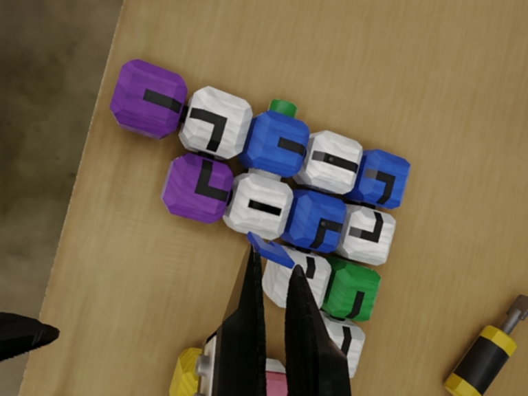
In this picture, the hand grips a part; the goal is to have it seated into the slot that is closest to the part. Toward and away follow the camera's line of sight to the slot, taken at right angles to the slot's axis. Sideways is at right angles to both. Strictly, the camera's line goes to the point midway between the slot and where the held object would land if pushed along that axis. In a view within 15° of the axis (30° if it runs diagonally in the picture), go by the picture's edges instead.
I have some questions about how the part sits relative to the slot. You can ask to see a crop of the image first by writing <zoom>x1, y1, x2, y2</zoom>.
<zoom>200, 170, 320, 290</zoom>
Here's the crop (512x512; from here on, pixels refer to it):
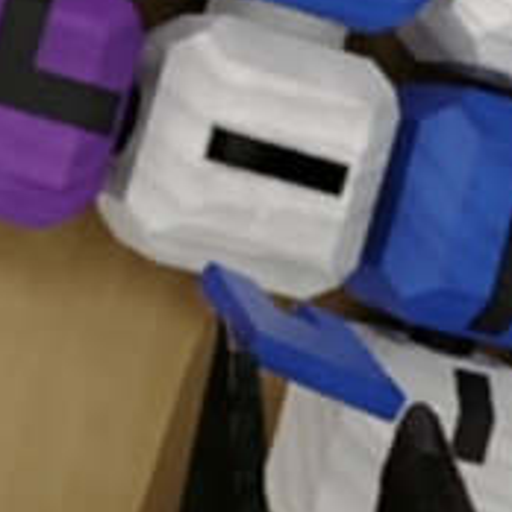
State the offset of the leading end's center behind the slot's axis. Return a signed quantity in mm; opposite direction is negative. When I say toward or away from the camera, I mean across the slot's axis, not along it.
-2.1
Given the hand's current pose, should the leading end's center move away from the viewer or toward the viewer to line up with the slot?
away
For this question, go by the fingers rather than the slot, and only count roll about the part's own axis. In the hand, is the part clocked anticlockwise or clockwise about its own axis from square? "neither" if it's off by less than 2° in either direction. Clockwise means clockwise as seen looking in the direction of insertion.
clockwise
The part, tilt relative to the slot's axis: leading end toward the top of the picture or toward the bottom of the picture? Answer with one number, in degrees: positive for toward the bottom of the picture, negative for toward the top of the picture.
-11
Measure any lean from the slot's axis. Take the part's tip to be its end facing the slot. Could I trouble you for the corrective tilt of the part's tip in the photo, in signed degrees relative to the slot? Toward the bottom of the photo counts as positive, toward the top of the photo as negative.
+11°
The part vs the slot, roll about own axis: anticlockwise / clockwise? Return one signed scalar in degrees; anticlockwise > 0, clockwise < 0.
-9
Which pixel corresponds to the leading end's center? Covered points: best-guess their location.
[264, 293]
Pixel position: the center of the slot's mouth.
[279, 162]
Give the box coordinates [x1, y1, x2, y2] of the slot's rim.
[207, 126, 351, 195]
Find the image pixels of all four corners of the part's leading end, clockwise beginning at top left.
[205, 255], [331, 312], [321, 329], [195, 273]
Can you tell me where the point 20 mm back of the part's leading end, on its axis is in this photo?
[320, 370]
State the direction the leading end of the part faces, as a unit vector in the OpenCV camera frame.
[-0.26, -0.25, 0.93]
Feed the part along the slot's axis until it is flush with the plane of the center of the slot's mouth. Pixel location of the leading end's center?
[218, 269]
